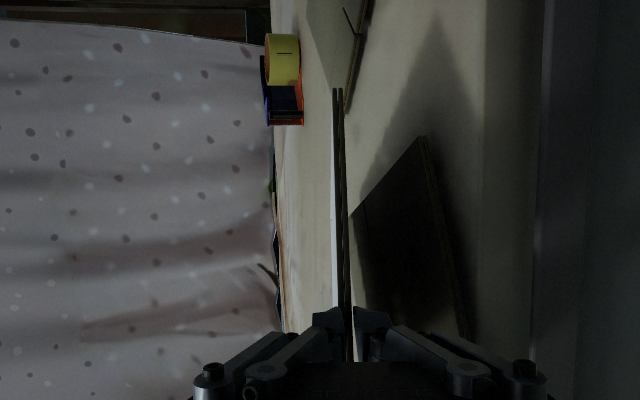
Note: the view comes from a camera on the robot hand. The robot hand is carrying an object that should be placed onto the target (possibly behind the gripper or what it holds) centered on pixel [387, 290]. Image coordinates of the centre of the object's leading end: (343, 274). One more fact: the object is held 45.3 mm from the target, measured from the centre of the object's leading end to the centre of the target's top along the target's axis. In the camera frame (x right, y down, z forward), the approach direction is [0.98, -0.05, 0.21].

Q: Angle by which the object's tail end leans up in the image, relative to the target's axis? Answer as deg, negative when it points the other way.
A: 5
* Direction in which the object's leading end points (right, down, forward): [1.00, -0.02, -0.01]
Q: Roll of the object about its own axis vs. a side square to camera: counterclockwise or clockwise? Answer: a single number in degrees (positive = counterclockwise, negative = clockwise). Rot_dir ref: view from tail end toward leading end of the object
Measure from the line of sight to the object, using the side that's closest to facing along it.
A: 14
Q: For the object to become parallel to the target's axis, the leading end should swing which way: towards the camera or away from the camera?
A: Away
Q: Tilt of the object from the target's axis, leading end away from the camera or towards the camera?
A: Towards
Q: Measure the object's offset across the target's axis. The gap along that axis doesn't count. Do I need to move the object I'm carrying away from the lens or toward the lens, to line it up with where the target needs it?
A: I need to move it away from the lens.
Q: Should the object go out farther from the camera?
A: Yes
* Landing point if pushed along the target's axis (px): (401, 269)
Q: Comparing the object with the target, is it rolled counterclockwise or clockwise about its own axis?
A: Counterclockwise
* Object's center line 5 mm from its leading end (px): (336, 274)
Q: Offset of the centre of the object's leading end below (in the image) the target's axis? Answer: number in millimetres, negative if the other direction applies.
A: -15
